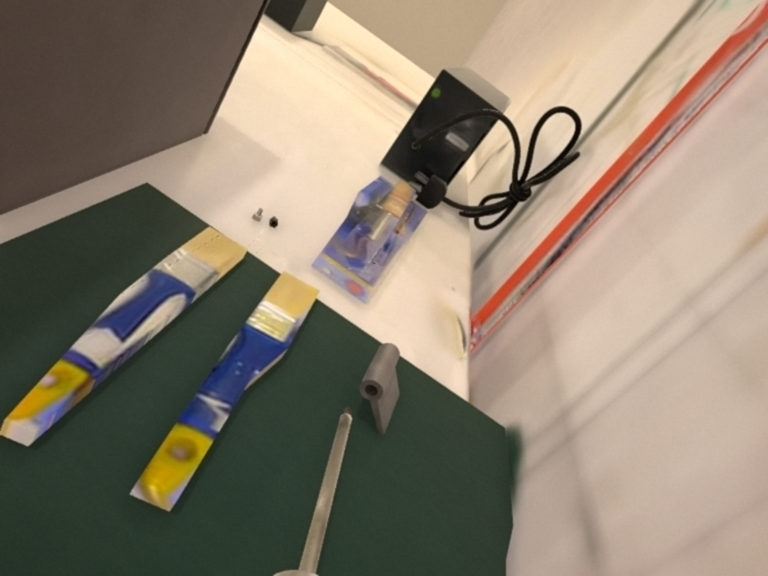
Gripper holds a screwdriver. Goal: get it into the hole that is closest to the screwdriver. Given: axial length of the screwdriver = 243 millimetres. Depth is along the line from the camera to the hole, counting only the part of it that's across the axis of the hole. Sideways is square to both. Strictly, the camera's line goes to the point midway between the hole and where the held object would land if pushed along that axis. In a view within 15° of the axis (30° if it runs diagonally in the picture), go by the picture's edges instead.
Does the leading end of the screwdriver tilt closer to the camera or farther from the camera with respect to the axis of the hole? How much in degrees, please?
8 deg farther
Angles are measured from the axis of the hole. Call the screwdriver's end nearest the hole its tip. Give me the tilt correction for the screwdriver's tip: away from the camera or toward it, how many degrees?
Toward the camera, 8°
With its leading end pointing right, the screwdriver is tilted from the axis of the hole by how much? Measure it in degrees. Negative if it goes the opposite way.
-8
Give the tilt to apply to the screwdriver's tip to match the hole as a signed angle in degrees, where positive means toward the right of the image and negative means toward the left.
+8°
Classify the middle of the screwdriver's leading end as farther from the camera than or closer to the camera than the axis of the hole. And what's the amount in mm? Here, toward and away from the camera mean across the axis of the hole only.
4.1 mm farther
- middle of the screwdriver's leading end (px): (348, 408)
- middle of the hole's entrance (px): (371, 390)
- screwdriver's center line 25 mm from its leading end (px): (342, 435)
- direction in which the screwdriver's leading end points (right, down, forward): [0.06, -0.33, 0.94]
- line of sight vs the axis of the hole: 37 deg
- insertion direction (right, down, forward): [0.24, -0.38, 0.89]
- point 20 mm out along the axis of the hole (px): (361, 411)
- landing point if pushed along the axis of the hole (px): (357, 390)
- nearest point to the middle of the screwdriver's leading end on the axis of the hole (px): (362, 408)
